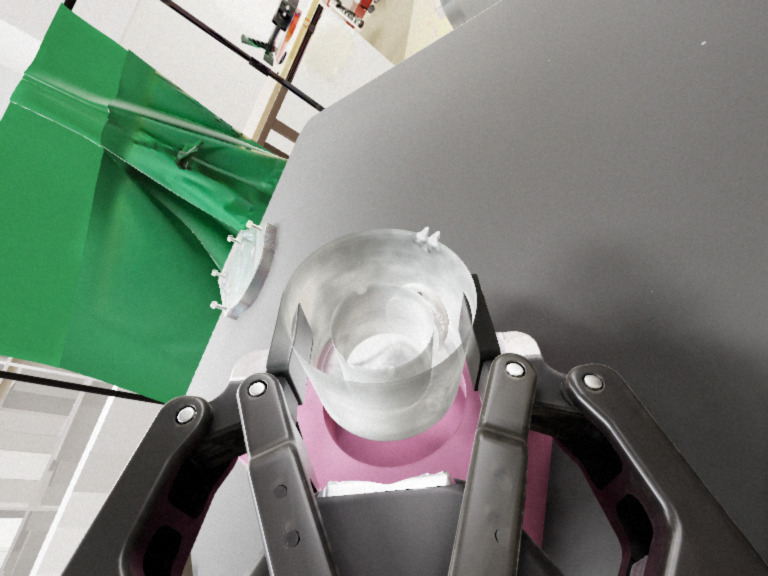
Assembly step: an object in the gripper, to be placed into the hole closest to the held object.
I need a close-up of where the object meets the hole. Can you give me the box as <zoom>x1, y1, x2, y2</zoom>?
<zoom>270, 280, 560, 570</zoom>
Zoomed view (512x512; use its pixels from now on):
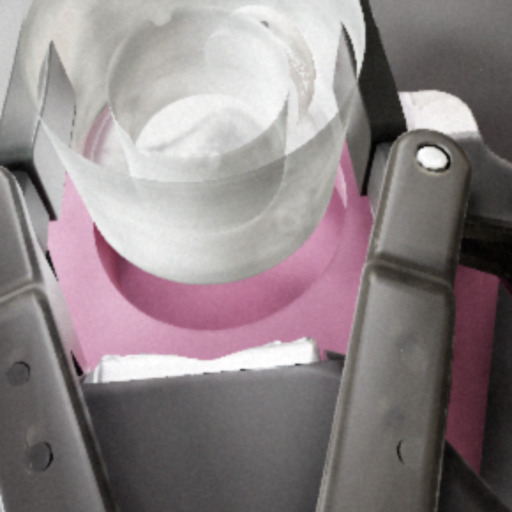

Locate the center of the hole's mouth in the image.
[216, 196]

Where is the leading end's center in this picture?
[208, 158]

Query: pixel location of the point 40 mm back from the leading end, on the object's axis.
[194, 55]

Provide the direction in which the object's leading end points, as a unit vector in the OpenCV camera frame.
[0.07, 0.64, 0.76]

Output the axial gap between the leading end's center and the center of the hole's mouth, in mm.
6.7 mm

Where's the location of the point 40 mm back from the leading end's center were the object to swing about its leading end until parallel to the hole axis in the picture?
[165, 43]

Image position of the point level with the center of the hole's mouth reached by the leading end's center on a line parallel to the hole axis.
[213, 173]

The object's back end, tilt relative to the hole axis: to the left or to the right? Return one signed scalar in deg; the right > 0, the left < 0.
6

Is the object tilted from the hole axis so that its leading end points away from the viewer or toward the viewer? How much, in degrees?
Away, 7°

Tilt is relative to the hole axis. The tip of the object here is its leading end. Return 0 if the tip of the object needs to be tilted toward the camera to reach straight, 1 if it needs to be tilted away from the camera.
0

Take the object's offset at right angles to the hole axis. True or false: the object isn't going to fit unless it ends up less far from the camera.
True

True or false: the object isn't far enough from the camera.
False
